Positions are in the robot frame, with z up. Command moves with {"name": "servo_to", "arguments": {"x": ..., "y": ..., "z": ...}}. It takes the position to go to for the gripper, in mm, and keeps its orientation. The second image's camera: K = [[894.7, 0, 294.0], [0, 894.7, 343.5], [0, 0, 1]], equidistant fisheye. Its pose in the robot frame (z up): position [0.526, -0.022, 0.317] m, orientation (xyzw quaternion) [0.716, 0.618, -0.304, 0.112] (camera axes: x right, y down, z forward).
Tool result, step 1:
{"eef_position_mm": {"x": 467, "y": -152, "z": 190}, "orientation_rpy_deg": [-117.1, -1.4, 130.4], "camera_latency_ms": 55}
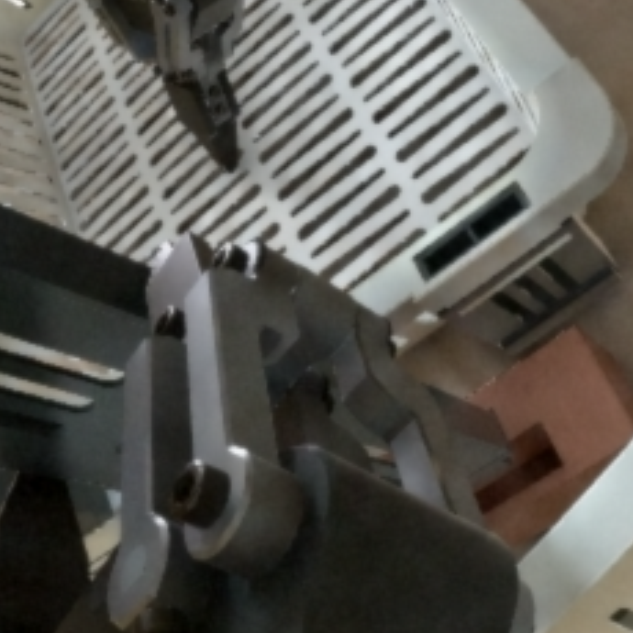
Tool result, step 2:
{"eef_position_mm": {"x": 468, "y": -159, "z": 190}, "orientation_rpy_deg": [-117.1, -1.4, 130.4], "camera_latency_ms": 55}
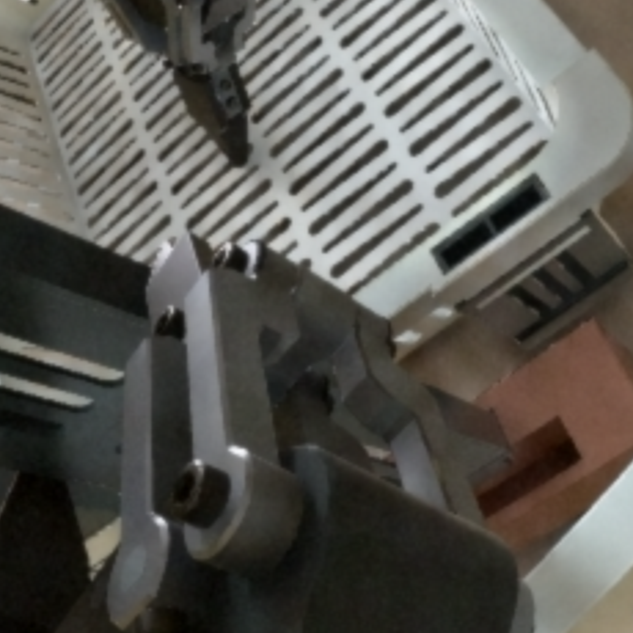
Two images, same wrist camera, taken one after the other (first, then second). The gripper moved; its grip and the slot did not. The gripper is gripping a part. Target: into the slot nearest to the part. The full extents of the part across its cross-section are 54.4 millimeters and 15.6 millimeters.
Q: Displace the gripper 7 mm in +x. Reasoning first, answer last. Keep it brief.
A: Now at {"x": 468, "y": -159, "z": 190}
Move by {"x": 7, "y": 0, "z": 0}
x: 468 + 7 = 475
y: -159 + 0 = -159
z: 190 + 0 = 190
So: {"name": "servo_to", "arguments": {"x": 475, "y": -159, "z": 190}}
